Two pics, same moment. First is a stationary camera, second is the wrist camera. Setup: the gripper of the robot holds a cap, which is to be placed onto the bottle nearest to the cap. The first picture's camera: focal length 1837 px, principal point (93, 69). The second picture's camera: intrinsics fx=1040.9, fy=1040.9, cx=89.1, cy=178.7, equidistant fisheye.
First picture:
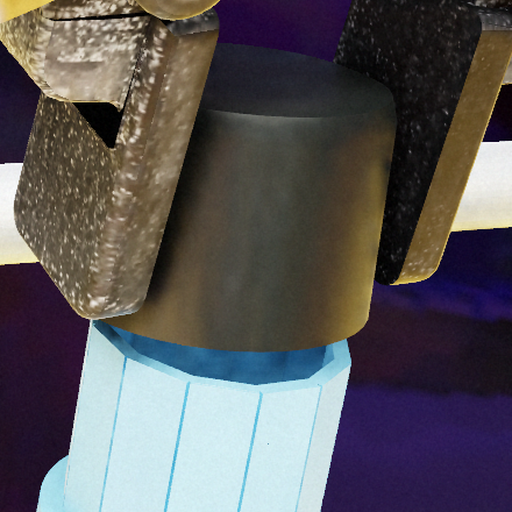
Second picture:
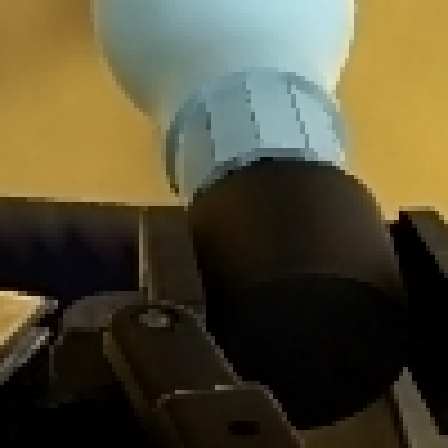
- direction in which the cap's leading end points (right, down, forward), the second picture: [0.01, -0.61, 0.80]
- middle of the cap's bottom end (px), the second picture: (279, 246)
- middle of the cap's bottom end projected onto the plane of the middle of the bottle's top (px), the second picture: (276, 233)
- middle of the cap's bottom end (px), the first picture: (213, 294)
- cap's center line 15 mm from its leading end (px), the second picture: (290, 306)
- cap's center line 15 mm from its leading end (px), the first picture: (226, 174)
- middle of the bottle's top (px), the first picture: (220, 327)
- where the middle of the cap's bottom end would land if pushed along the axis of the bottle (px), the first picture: (208, 322)
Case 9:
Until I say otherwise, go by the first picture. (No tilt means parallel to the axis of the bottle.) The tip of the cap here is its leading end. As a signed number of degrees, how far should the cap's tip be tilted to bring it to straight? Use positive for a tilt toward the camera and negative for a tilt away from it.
-4.7°
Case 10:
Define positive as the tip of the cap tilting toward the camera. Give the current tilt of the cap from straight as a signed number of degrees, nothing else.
4.7
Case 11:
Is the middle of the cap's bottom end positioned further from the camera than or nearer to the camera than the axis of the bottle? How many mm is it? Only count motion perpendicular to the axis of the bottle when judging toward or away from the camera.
0.9 mm further
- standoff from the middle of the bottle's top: 3.7 mm
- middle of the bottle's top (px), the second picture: (273, 225)
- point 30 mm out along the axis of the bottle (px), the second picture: (298, 336)
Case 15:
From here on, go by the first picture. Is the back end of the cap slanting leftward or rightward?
It slants leftward.
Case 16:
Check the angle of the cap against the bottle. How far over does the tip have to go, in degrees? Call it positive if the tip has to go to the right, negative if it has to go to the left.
-4.1°
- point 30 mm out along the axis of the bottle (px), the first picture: (264, 94)
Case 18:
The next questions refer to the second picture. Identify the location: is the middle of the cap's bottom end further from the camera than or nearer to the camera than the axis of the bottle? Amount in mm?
1.8 mm further
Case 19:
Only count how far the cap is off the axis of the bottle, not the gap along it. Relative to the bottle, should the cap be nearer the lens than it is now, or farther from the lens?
Nearer
